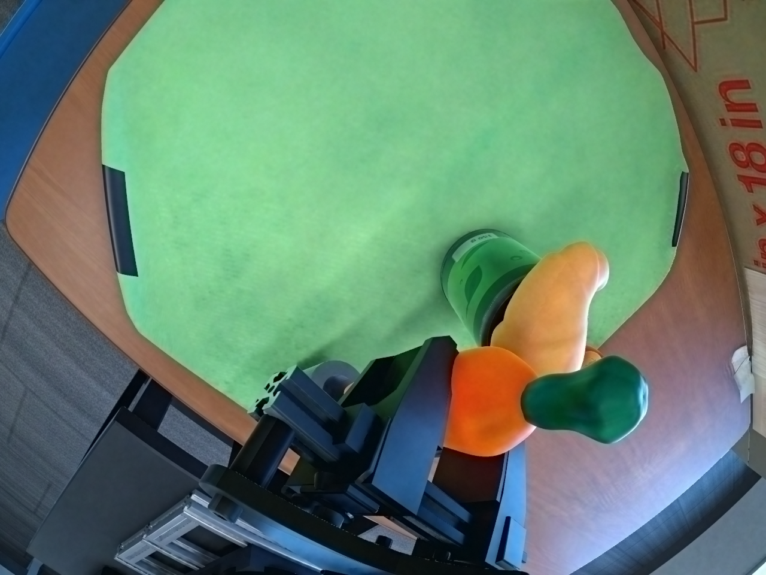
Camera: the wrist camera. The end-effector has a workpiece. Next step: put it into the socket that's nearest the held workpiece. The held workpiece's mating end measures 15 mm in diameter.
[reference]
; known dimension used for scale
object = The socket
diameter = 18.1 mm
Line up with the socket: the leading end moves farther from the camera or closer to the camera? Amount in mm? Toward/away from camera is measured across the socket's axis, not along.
Closer, 3.3 mm
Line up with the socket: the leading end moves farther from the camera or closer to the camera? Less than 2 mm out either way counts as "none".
Closer
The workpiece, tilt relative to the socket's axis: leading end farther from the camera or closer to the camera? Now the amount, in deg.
Farther, 10°
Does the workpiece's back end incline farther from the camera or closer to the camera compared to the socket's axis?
Closer
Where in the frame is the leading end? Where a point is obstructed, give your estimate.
[349, 393]
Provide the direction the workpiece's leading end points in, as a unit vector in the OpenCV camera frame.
[-0.54, 0.21, 0.82]
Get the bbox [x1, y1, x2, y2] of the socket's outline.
[322, 374, 357, 415]
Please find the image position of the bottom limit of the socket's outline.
[345, 415]
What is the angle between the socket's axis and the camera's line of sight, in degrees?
36°
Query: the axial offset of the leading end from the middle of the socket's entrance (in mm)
1.9 mm
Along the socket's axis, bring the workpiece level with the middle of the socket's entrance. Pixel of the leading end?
[346, 393]
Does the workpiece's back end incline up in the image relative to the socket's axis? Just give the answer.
No
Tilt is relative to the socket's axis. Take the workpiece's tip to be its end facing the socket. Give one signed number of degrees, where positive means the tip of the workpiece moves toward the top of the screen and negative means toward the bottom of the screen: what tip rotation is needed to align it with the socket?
-8
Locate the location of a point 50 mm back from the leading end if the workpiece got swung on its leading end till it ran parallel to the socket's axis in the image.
[435, 369]
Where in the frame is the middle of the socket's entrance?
[340, 395]
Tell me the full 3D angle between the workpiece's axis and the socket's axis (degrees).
13°
